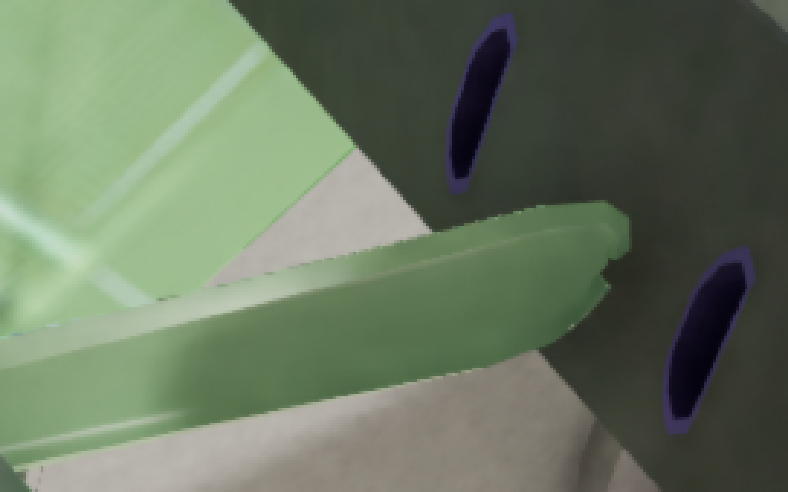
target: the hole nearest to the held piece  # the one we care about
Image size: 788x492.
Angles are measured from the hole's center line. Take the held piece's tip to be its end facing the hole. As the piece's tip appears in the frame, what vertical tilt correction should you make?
Tip tilted down
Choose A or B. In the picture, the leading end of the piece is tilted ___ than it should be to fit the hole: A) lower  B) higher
B
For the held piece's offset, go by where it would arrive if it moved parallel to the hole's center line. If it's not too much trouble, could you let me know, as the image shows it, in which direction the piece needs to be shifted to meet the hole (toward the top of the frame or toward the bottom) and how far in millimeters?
Toward the bottom of the frame, 7 mm
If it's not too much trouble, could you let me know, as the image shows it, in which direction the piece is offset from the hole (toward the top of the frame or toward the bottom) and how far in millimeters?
Toward the top of the frame, 7 mm
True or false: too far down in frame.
False
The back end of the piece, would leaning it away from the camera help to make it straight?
Yes
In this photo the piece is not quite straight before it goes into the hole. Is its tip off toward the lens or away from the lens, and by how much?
Away from the lens, 10.9°
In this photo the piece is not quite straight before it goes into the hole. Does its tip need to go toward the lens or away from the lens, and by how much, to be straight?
Toward the lens, 10.9°
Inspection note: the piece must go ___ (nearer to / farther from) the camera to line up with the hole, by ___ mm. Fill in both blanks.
Farther from, 1 mm
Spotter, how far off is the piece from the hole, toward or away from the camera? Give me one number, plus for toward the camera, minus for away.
+1 mm
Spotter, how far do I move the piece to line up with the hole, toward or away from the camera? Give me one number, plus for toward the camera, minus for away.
-1 mm
